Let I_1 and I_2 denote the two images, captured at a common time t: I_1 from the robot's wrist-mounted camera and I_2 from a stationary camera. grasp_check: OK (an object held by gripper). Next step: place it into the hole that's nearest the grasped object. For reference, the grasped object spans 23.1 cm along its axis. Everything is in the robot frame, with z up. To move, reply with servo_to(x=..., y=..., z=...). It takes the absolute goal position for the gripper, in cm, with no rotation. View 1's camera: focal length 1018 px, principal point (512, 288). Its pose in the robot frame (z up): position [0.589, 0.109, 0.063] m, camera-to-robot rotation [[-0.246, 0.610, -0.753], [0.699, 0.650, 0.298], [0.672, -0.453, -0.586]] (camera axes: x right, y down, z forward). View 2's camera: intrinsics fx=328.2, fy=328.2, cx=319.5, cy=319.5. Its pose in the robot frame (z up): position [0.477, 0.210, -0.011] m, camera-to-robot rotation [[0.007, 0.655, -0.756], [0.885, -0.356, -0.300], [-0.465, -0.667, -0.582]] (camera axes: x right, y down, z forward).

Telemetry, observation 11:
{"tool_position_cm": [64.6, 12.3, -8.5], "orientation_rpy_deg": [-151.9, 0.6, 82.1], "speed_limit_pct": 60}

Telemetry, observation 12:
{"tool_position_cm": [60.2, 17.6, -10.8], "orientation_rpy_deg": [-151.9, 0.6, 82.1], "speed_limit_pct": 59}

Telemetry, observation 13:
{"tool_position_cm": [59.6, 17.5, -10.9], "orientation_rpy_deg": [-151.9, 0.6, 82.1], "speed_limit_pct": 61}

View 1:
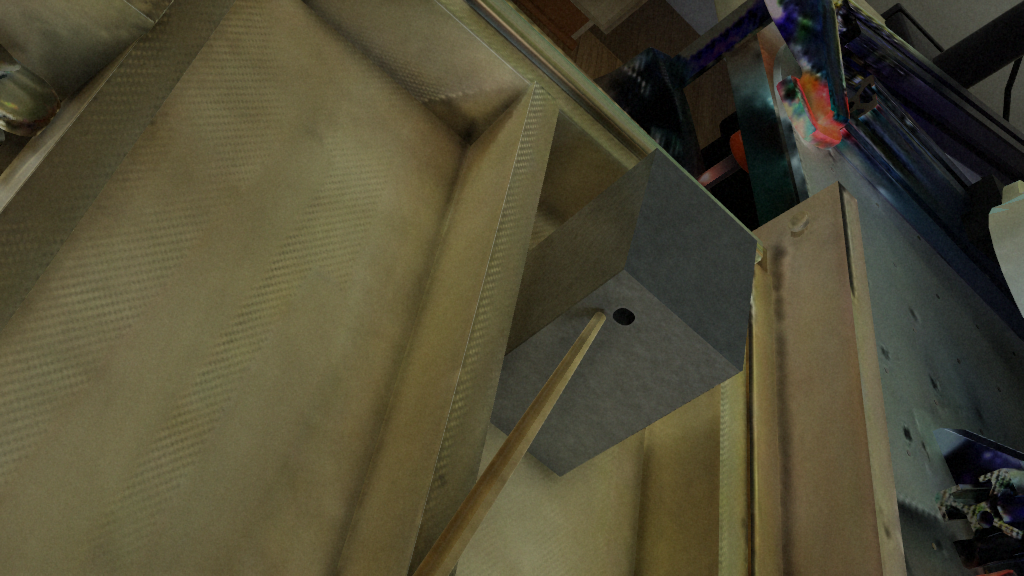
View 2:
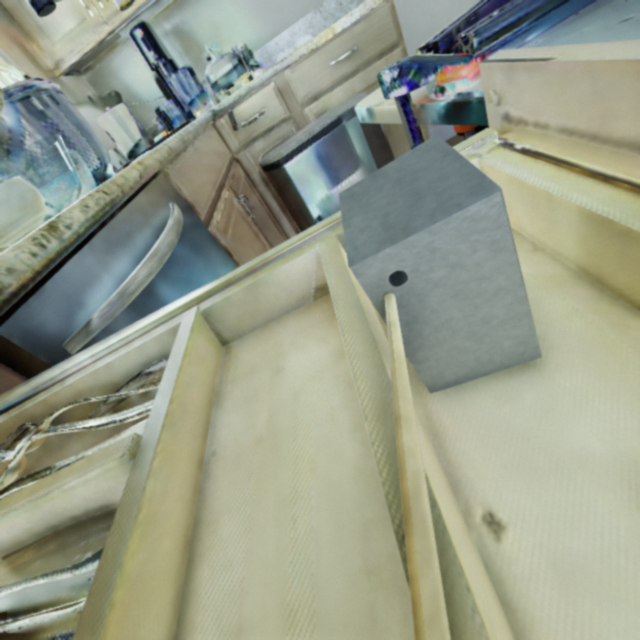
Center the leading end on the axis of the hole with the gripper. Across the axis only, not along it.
servo_to(x=59.6, y=17.9, z=-10.5)

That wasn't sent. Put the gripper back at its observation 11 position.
servo_to(x=64.6, y=12.3, z=-8.5)
